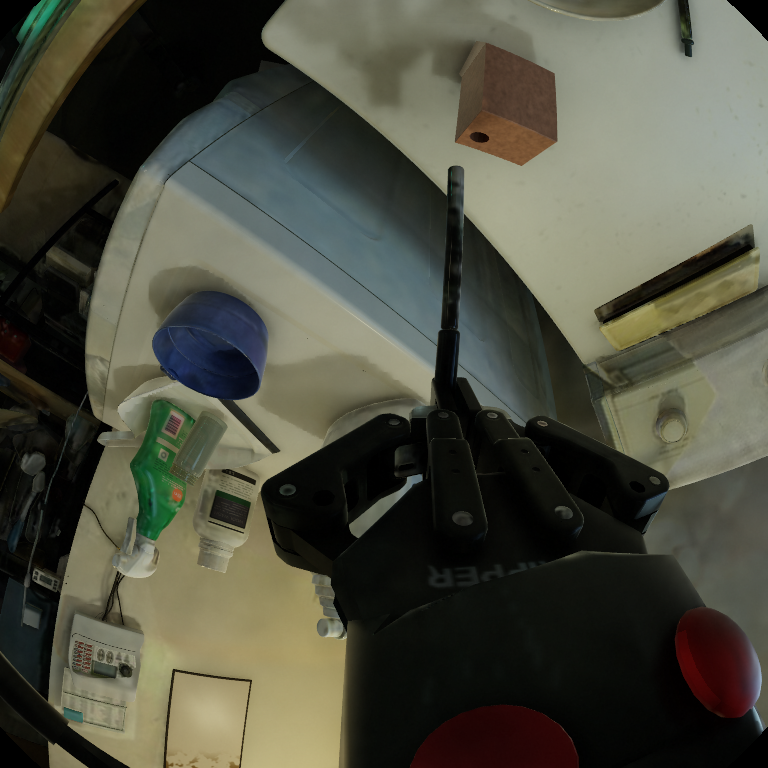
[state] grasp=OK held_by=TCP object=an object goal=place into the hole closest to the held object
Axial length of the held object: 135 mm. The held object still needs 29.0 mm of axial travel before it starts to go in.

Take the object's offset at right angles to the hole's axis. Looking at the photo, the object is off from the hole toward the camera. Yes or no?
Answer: Yes

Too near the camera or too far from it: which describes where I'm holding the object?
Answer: Too near the camera.

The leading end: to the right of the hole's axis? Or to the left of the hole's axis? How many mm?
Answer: left, 10.5 mm

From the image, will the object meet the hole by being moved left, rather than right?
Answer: No

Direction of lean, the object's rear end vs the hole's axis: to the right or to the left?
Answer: right

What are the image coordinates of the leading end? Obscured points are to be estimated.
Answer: [456, 168]

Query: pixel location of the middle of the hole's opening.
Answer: [479, 137]

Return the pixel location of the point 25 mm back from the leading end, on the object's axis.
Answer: [455, 211]

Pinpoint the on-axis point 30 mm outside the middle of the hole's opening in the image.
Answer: [475, 181]

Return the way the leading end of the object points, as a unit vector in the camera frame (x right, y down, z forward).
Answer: [0.06, -0.99, -0.11]

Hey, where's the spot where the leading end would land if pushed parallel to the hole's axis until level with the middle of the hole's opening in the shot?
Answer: [461, 124]

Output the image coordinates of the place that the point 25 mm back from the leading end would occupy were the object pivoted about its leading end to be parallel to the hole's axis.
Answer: [450, 211]
